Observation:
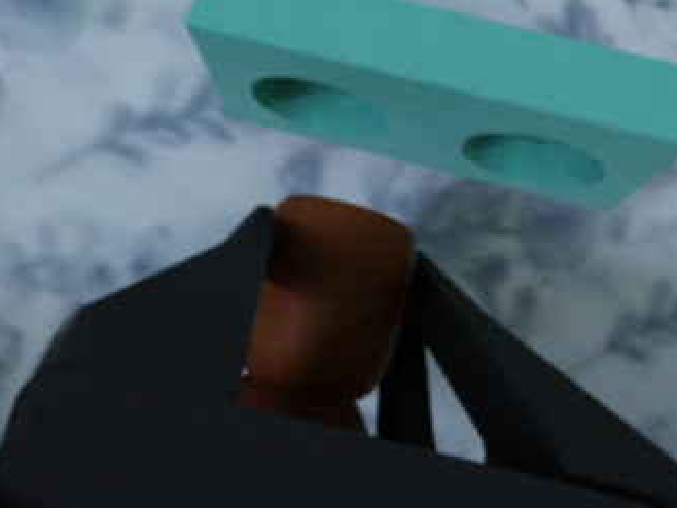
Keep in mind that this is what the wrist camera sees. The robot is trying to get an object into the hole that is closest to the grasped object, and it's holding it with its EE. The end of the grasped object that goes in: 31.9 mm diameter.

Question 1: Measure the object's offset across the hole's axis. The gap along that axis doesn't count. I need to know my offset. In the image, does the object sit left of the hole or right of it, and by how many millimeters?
Right of it, 13.0 mm
